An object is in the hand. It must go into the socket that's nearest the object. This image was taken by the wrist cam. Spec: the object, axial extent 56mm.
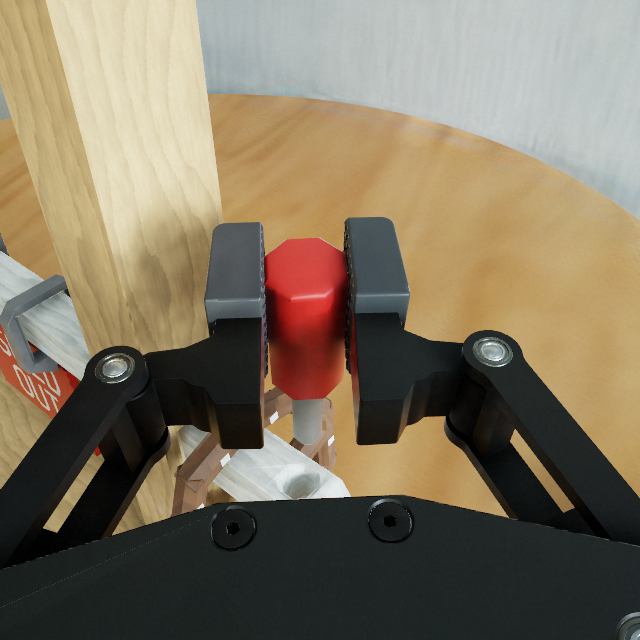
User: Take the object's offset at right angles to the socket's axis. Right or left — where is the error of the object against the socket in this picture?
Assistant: Right
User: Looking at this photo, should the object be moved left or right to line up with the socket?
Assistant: It should be moved left.
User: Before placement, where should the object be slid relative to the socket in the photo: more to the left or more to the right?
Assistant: It should be slid more to the left.
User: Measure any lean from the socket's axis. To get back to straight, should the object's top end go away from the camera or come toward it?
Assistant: Away
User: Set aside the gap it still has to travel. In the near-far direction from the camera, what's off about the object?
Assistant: It's too far from the camera.
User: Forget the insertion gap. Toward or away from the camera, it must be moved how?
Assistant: Toward the camera
